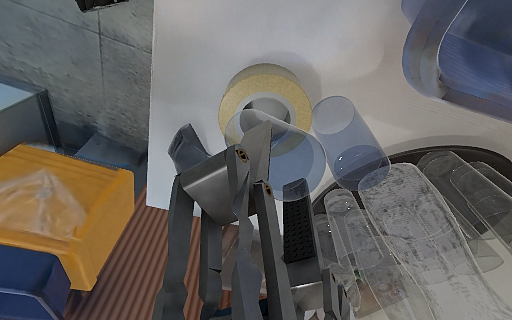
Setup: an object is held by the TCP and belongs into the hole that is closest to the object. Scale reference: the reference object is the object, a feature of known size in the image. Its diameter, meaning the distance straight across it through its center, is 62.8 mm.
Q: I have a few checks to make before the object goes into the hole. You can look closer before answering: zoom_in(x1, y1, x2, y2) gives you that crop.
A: zoom_in(160, 60, 410, 310)
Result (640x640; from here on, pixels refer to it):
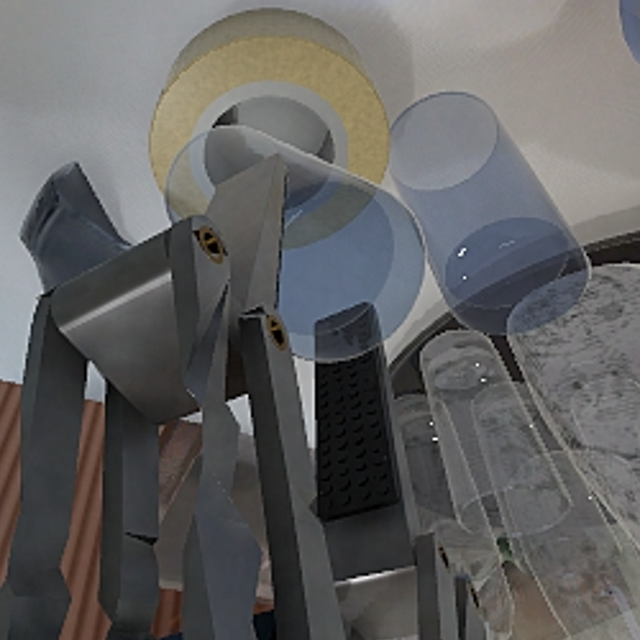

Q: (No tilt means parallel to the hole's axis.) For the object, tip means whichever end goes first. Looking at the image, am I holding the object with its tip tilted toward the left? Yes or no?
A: Yes

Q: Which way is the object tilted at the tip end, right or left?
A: Left

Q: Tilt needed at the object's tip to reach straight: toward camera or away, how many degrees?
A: Toward, 21°

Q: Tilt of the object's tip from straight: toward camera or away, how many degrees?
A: Away, 21°

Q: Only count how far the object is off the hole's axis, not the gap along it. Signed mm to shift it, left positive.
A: -18.4 mm

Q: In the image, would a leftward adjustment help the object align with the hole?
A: No

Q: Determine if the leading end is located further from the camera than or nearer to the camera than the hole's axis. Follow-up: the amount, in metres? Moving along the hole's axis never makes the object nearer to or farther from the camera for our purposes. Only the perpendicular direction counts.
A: Further, 0.0089 m

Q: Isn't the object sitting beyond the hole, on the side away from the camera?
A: Yes
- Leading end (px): [229, 192]
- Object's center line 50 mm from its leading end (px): [263, 217]
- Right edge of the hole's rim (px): [334, 160]
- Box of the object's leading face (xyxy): [164, 125, 290, 254]
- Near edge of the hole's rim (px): [272, 95]
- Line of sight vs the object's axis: 19°
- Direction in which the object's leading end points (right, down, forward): [-0.29, -0.31, 0.91]

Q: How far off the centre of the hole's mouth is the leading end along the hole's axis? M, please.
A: Can't tell exactly from this far: roughly 0.0080 to 0.0360 m. A closer look would help.
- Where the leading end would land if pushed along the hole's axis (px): [231, 173]
